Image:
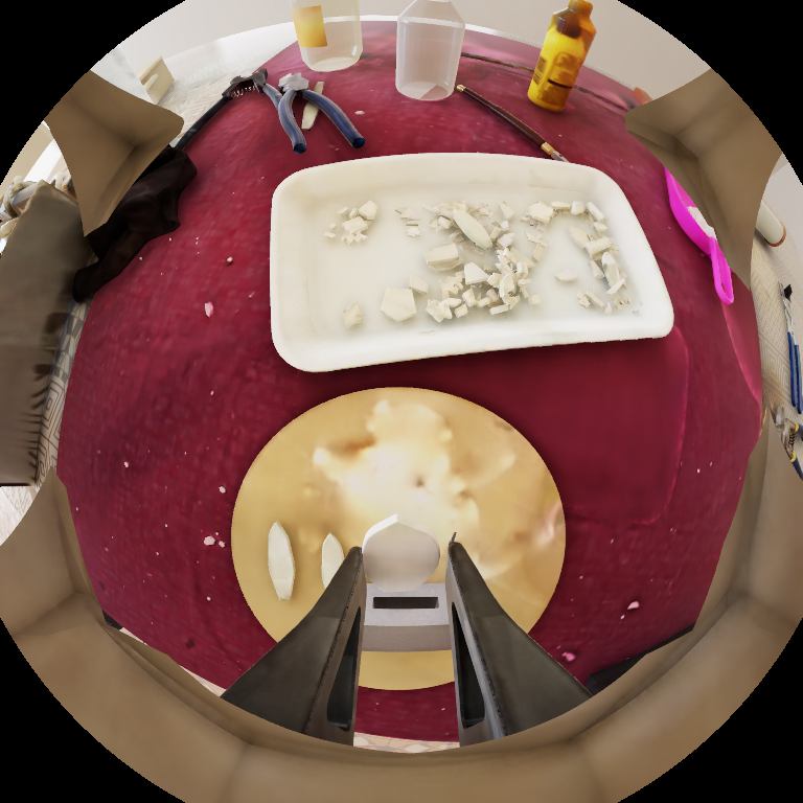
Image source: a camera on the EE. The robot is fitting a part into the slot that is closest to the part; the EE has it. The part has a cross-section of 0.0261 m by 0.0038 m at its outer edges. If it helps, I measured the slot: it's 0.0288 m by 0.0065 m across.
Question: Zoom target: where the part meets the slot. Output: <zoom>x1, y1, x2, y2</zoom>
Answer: <zoom>340, 490, 500, 650</zoom>
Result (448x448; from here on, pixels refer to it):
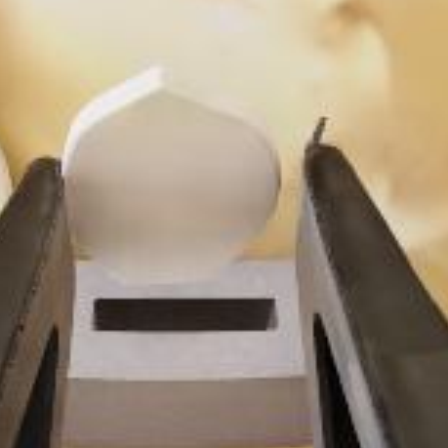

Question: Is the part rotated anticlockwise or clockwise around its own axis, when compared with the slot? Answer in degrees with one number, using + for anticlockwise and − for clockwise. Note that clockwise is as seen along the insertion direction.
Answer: 1

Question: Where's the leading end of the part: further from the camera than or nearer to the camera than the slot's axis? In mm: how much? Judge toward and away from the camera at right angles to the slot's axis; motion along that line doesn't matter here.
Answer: 5 mm nearer

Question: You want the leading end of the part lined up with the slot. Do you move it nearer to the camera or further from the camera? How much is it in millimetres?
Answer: 5 mm further

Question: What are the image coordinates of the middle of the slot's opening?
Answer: [185, 315]

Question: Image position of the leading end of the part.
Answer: [162, 276]

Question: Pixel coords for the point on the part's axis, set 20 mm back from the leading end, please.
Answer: [166, 194]

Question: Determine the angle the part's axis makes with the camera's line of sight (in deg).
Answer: 30

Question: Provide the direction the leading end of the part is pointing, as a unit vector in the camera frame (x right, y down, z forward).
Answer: [-0.03, 0.90, 0.43]

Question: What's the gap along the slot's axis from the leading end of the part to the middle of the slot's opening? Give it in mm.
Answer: 21 mm

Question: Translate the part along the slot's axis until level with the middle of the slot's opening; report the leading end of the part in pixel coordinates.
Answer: [159, 341]
